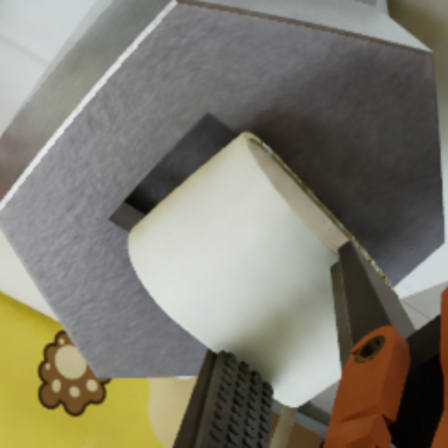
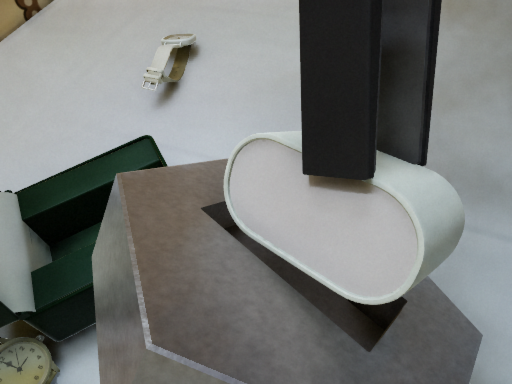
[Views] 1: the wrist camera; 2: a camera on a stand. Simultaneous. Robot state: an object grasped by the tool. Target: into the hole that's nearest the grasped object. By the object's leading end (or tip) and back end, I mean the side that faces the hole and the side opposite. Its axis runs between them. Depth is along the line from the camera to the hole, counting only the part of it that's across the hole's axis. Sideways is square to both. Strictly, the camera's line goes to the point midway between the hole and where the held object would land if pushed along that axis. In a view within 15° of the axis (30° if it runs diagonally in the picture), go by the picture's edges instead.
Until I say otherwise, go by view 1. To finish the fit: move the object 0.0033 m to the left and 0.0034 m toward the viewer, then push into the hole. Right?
No. Swing the object's back end 5 deg to the right and 10 deg away from the viewer, pivoting on its leading end. Twist it 5 deg anticlockwise, as seen from its back end. Then make that move, and push it straight in.
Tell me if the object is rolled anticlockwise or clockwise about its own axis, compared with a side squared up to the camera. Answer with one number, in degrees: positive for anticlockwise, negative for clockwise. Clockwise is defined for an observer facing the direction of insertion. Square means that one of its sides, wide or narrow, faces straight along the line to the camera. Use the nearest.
26
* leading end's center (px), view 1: [266, 241]
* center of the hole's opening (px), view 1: [248, 228]
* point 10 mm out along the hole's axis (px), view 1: [257, 248]
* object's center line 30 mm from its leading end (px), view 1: [283, 299]
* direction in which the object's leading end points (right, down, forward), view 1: [-0.20, -0.58, 0.79]
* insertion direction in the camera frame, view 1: [-0.33, -0.66, 0.68]
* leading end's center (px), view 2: [322, 250]
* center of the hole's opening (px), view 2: [305, 255]
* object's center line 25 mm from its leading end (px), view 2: [343, 190]
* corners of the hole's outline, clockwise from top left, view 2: [199, 207], [262, 190], [408, 301], [370, 353]
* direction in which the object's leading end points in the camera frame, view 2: [-0.24, 0.91, 0.35]
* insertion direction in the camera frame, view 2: [-0.39, 0.82, 0.42]
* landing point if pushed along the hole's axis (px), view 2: [316, 261]
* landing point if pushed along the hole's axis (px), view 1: [261, 231]
